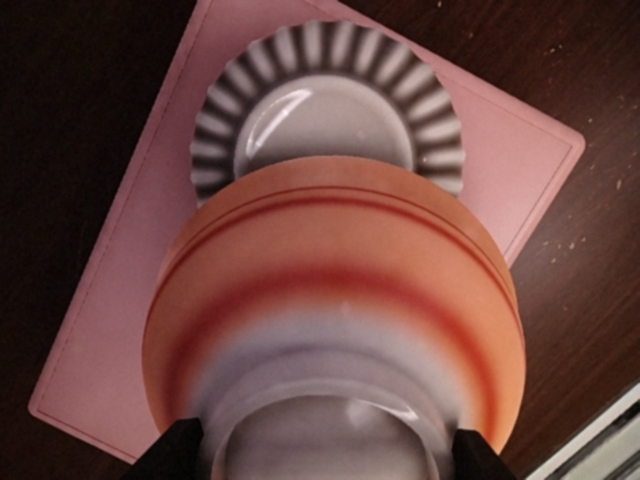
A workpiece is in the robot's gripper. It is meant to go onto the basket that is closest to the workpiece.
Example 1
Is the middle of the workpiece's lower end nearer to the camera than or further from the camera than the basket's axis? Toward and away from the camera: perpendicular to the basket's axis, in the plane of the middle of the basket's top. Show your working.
Leading end at (331, 335), basket at (280, 290)
Gap along the axis ≈ 80.3 mm
Pushed straight on, it lands at (336, 271)
Its miss has a component of 33.6 px nearer to the camera
Scale that way ≈ 1.91 px/mm
Offset = 33.6 / 1.91 = 17.6 mm
Answer: Nearer
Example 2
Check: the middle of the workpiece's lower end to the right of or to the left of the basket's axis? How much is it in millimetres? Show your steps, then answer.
Leading end at (331, 335), basket at (280, 290)
Gap along the axis ≈ 80.3 mm
Pushed straight on, it lands at (336, 271)
Its miss has a component of 48.6 px to the right
Scale that way ≈ 1.98 px/mm
Offset = 48.6 / 1.98 = 24.5 mm
Answer: Right, 24.5 mm
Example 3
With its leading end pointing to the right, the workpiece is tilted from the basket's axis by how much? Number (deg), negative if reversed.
-2
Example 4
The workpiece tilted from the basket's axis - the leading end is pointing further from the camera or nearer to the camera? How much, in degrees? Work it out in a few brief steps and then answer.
Leading end at (331, 335)
50 mm back along its center line: (325, 455)
If it were straight, that would be at (325, 428)
The difference has a component of 27.4 px further from the camera
At about 4.19 px/mm, that's 27.4 / 4.19 = 6.5 mm
Its back end leans asin(6.5 / 50) = 7° that way, so its leading end points nearer to the camera
Answer: Nearer, 7°
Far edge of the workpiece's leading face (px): (287, 467)
